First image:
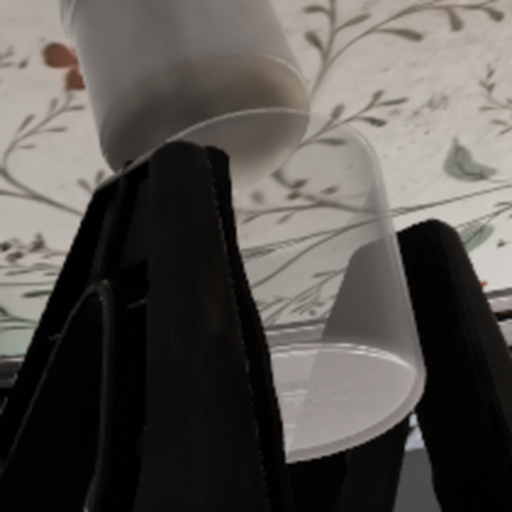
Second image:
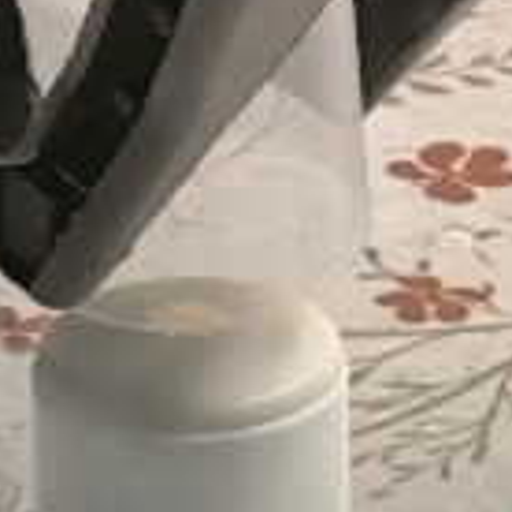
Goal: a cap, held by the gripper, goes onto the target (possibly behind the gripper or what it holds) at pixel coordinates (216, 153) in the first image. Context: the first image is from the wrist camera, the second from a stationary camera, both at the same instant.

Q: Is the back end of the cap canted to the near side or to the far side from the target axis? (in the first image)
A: near side

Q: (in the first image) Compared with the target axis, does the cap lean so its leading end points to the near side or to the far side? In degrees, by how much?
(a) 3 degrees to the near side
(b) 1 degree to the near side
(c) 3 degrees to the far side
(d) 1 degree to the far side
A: c

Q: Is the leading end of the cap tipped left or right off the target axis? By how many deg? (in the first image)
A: 8 degrees right

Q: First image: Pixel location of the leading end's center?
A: (256, 191)

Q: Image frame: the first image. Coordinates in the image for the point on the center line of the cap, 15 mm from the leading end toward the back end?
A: (275, 315)

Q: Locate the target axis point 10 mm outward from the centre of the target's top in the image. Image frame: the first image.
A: (241, 229)

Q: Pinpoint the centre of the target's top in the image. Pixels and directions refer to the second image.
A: (188, 319)

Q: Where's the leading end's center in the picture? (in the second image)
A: (194, 230)

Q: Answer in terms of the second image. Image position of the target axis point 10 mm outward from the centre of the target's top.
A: (186, 194)

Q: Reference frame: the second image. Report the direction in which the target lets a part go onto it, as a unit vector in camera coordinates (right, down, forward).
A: [0.00, 0.93, 0.36]

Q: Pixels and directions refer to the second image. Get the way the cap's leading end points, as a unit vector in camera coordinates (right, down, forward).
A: [0.04, 0.87, 0.49]

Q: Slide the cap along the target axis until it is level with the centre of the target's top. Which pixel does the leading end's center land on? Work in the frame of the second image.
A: (196, 302)

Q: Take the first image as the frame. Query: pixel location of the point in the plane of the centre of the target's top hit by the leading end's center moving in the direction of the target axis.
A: (241, 147)
